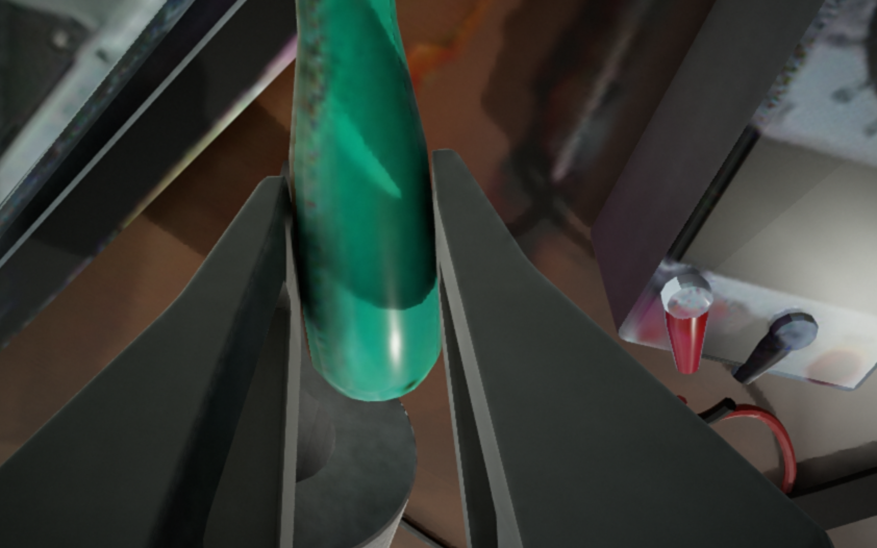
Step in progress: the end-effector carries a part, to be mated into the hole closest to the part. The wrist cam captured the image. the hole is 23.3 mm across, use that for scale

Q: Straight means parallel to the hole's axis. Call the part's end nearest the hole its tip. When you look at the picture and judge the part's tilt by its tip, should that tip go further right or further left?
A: The tip should go further left.
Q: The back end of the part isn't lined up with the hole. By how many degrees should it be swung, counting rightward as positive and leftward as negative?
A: +16°
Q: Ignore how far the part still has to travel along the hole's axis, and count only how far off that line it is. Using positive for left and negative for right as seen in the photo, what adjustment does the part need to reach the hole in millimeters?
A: +14.7 mm
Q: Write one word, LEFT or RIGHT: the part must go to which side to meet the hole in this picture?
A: LEFT
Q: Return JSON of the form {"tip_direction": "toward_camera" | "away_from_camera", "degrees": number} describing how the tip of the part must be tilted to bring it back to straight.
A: {"tip_direction": "away_from_camera", "degrees": 2}
